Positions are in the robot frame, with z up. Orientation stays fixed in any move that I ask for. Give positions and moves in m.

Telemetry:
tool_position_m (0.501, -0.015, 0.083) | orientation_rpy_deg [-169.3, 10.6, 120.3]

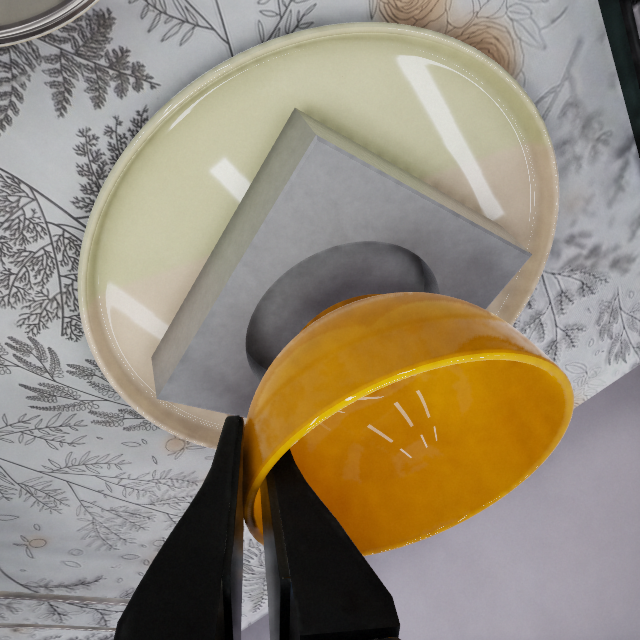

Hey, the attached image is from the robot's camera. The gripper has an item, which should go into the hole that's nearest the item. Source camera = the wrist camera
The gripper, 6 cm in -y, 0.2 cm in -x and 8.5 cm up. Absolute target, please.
(0.499, -0.075, 0.168)
